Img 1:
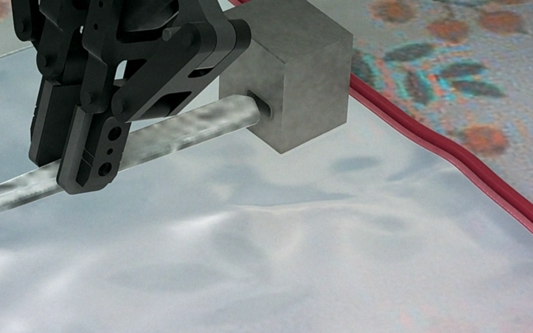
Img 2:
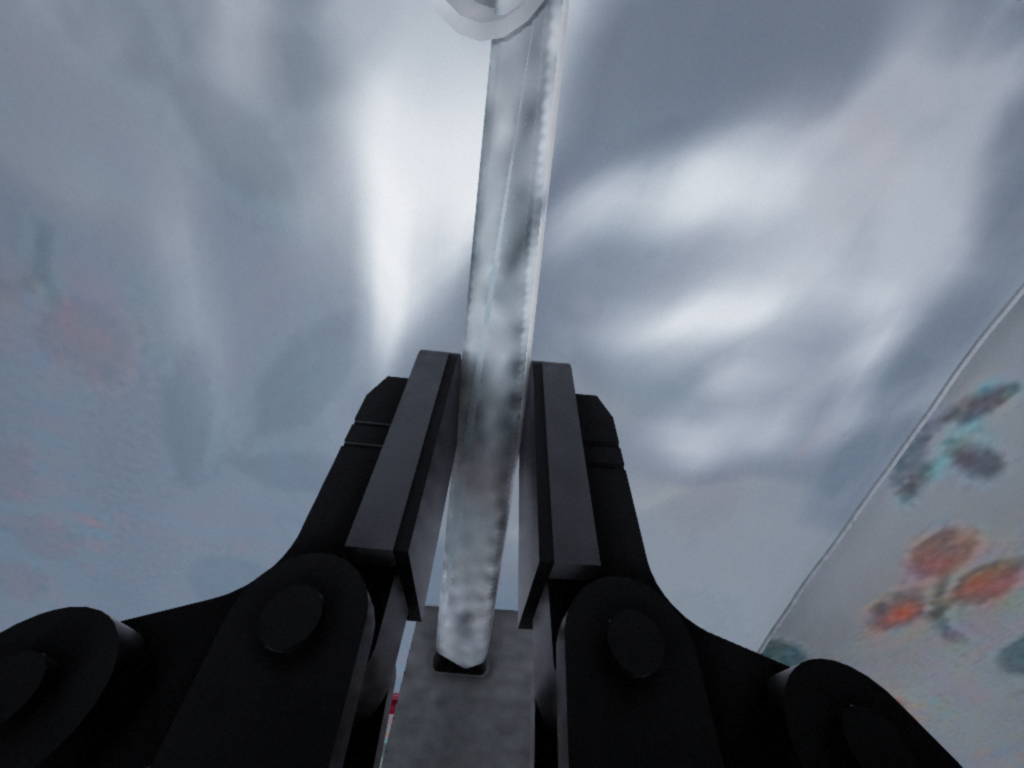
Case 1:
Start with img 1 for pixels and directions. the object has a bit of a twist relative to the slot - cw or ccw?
cw
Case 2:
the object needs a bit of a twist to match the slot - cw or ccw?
ccw
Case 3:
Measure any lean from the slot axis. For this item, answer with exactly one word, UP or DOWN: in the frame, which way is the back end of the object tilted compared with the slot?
UP
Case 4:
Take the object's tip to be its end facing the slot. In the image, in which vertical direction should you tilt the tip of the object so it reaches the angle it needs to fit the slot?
Up
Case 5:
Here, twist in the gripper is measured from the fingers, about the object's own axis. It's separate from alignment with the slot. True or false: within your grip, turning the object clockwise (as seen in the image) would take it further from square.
True
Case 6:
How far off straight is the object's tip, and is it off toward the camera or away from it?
3°, away from the camera
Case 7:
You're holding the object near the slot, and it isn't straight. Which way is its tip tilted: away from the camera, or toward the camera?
away
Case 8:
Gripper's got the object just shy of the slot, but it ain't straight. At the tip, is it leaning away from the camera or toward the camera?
Away
